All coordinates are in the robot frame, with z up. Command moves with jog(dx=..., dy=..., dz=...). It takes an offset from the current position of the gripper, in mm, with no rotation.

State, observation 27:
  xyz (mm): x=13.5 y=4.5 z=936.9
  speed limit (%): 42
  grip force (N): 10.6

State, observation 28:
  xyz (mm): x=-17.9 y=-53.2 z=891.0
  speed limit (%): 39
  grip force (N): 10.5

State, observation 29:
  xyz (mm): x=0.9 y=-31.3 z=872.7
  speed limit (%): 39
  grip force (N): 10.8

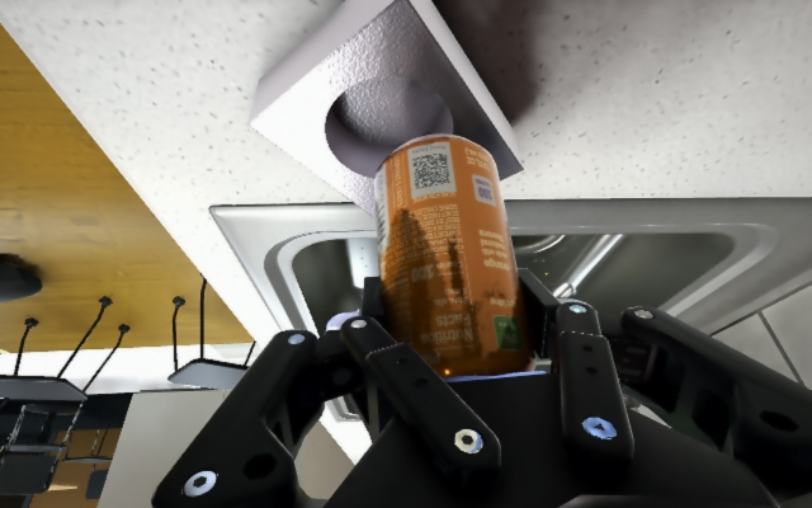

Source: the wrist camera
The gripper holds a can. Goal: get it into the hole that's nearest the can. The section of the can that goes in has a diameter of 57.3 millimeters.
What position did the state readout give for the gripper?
x=0.9 y=-31.3 z=872.7
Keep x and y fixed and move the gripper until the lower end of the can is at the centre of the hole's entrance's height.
jog(dx=0.0, dy=0.0, dz=-13.2)
